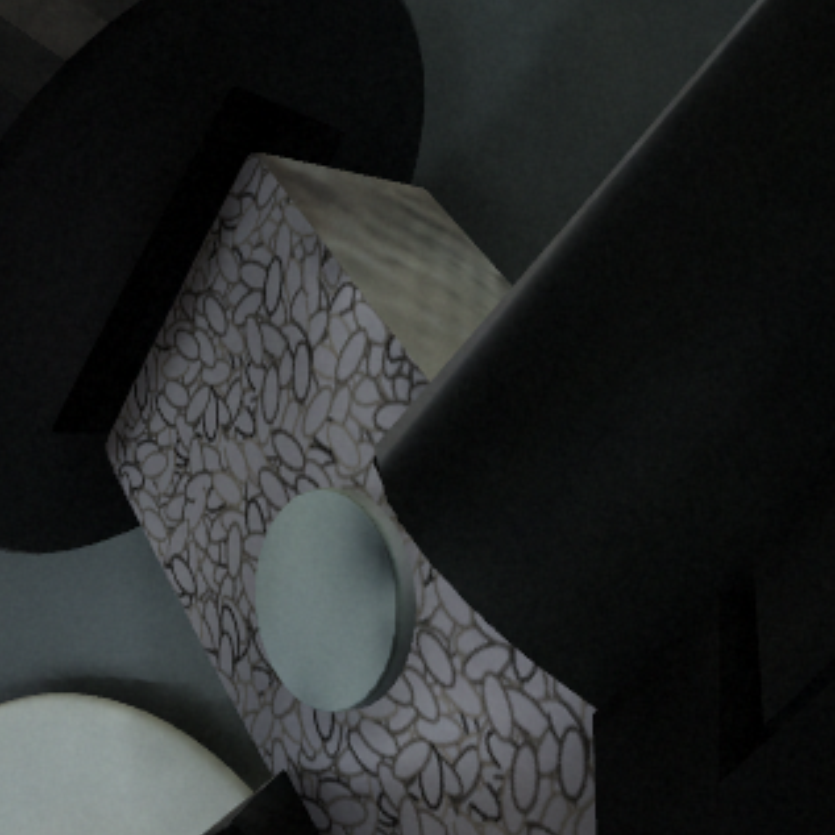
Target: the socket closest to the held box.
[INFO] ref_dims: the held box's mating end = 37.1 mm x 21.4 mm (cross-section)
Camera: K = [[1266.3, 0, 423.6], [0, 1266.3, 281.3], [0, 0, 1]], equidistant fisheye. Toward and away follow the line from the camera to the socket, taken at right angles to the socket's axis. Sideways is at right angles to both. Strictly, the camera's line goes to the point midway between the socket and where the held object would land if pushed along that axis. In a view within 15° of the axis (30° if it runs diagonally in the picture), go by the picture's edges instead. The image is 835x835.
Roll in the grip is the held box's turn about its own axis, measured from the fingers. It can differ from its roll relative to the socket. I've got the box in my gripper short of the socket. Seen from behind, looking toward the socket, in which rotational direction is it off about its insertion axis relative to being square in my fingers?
Counter-clockwise
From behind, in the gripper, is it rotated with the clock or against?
against
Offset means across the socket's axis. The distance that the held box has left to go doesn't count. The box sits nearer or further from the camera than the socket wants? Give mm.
Further, 2.8 mm.
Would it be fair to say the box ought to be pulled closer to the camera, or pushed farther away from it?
pulled
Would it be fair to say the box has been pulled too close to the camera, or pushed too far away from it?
pushed
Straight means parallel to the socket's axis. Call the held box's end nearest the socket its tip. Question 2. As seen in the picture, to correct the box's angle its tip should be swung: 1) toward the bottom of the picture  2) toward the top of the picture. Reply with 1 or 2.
1
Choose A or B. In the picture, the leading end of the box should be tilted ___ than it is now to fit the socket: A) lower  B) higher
A
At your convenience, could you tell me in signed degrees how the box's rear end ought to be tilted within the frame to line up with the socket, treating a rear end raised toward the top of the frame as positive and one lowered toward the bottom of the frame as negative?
+15.0°
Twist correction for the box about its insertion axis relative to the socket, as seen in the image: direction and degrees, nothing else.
clockwise 11.9°
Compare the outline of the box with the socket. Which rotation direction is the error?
Counterclockwise
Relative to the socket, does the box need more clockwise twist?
Yes.
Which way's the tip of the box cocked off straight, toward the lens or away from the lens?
Away
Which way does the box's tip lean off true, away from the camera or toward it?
Away
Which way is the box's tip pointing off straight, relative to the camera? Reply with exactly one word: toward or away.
away
